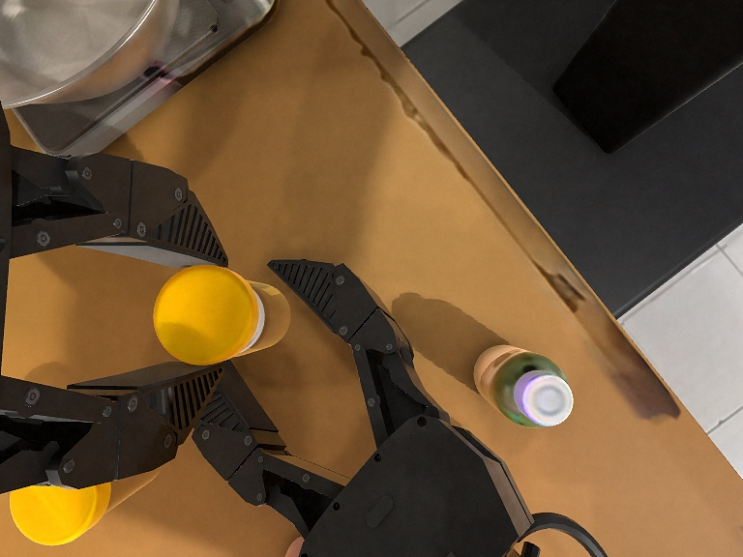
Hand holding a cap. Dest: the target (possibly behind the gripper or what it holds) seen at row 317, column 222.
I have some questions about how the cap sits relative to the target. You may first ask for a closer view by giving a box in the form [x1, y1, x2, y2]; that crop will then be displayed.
[120, 240, 310, 430]
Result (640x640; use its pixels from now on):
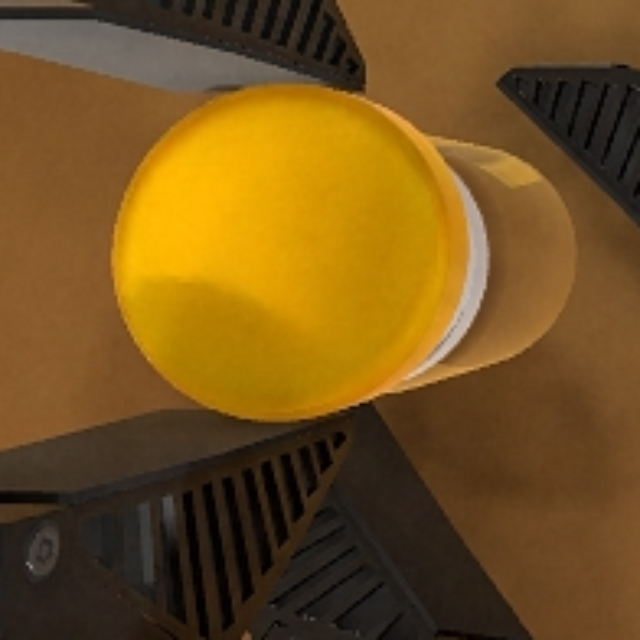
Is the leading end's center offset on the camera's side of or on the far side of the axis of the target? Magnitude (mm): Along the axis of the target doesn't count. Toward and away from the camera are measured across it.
0.5 mm to the camera's side
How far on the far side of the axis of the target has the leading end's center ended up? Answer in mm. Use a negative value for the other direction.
-0.5
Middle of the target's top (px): (344, 261)
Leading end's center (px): (311, 250)
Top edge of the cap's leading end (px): (310, 91)
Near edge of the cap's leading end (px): (472, 245)
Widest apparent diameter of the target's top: 265 px
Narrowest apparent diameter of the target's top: 253 px
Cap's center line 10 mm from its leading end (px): (282, 250)
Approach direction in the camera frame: [0.04, 0.07, 1.00]
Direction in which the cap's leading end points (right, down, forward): [0.01, 0.09, 1.00]
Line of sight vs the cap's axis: 21 degrees
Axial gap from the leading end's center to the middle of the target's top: 13.1 mm
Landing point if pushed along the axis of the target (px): (347, 249)
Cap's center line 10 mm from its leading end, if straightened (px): (279, 251)
